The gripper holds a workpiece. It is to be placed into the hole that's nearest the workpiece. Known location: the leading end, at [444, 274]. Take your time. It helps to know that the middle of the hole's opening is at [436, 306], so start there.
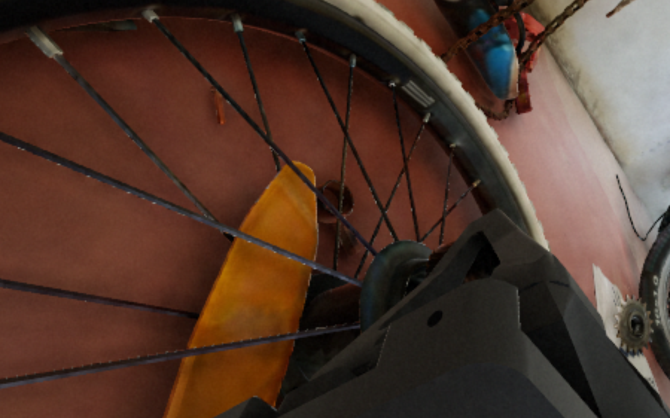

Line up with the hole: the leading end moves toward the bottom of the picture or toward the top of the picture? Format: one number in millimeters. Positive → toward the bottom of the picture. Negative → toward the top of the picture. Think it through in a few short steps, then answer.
Leading end at [444, 274], hole at [436, 306]
Gap along the axis ≈ 3.8 mm
Pushed straight in, it lands at [437, 276]
Its miss has a component of 28.4 px toward the top of the picture
Scale that way ≈ 2.58 px/mm
Offset = 28.4 / 2.58 = 11.0 mm
Answer: 11.0
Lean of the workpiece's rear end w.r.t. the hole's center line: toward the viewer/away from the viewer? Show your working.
If it were straight, the workpiece would be seen about 54° from end-on
It's seen about 45° from end-on
Its rear end leans 54 - 45 = 9° toward the viewer, so its leading end points away from the viewer
Answer: toward
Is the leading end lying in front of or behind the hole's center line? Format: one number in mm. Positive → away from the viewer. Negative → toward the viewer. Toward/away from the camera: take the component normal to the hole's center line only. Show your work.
Leading end at [444, 274], hole at [436, 306]
Gap along the axis ≈ 3.8 mm
Pushed straight in, it lands at [437, 276]
Its miss has a component of 8.1 px away from the viewer
Scale that way ≈ 1.55 px/mm
Offset = 8.1 / 1.55 = 5.2 mm
Answer: 5.2
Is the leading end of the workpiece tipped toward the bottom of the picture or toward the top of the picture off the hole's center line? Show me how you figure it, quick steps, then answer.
Leading end at [444, 274]
20 mm back along its center line: [481, 265]
If it were straight, that would be at [485, 261]
The difference has a component of 3.1 px toward the bottom of the picture
At about 2.66 px/mm, that's 3.1 / 2.66 = 1.2 mm
Its rear end leans asin(1.2 / 20) = 3° that way, so its leading end points toward the top of the picture
Answer: up
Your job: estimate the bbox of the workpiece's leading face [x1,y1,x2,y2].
[423, 246, 464, 303]
